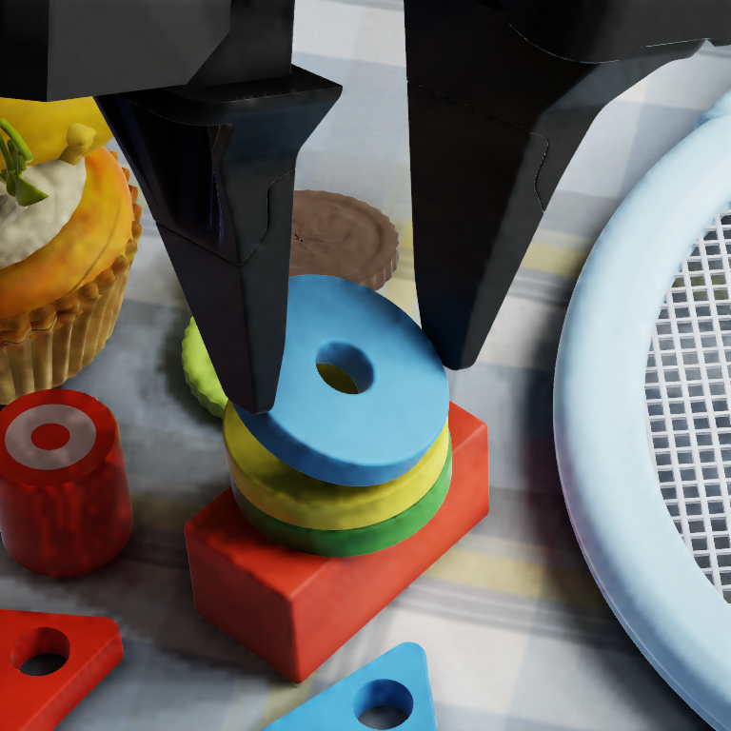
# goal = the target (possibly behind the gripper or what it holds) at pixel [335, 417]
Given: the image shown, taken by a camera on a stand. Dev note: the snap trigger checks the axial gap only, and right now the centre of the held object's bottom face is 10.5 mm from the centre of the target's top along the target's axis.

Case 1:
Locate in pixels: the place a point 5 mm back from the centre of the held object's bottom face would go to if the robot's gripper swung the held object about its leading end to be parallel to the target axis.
(327, 372)
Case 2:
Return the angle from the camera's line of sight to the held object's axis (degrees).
43.0°
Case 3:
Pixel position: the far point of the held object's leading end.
(327, 300)
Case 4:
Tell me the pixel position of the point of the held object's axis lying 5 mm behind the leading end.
(339, 375)
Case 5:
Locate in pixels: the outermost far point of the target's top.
(328, 335)
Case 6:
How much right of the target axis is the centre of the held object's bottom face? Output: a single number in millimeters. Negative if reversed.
-0.7
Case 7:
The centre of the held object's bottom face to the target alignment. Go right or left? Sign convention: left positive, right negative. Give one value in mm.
-0.7
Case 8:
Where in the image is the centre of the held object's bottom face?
(329, 390)
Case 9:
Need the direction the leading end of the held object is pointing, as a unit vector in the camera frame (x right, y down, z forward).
[-0.40, 0.57, 0.72]
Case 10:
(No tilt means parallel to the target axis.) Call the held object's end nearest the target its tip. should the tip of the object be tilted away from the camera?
no
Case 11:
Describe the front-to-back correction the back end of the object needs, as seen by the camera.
Leaning away from the camera
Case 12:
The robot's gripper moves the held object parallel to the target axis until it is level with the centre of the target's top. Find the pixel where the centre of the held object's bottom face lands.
(331, 426)
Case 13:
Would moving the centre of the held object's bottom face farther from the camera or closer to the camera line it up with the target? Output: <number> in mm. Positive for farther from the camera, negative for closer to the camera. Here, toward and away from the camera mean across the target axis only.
+2.2
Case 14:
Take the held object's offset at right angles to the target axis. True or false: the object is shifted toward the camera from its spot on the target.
True
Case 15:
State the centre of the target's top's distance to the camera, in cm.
53.6 cm
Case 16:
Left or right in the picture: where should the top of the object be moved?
Left
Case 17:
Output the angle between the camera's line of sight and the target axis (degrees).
41.6°
